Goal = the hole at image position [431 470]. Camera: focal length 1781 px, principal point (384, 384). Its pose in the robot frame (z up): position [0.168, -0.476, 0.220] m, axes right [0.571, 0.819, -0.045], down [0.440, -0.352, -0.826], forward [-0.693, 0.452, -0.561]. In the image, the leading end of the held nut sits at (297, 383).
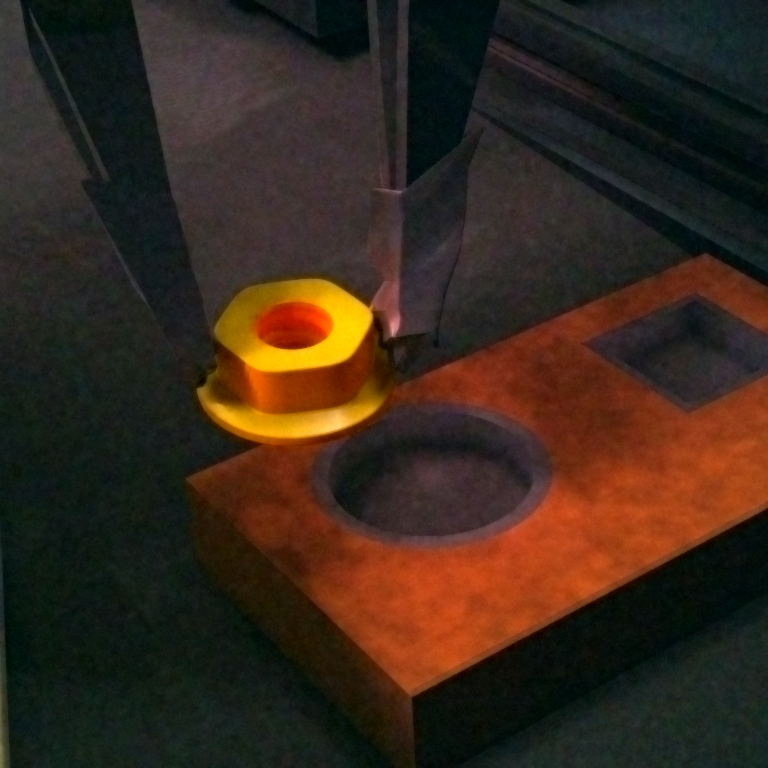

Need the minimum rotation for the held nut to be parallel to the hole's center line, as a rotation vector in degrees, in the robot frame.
[-1, -5, 0]

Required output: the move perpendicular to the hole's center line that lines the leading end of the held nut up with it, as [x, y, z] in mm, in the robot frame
[5.7, 23.5, 0.0]

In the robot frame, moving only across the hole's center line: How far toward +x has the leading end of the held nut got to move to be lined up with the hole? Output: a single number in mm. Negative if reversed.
6

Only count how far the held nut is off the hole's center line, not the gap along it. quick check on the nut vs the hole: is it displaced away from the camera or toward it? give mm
toward the camera, 8 mm

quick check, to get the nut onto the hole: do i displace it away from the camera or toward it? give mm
away from the camera, 8 mm

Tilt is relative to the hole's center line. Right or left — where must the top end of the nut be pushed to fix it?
It must be pushed to the left.

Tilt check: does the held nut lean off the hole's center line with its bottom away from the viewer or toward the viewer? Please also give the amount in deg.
Away, 5 deg

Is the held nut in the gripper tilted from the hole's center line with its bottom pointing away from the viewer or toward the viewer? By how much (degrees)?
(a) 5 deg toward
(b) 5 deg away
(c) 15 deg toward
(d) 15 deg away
b
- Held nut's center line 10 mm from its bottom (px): (294, 337)
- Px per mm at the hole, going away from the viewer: 3.3

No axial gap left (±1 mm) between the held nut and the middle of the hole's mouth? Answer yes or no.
No
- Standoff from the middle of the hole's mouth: 27 mm
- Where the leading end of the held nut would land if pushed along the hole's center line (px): (308, 504)
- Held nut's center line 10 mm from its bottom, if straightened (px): (293, 334)
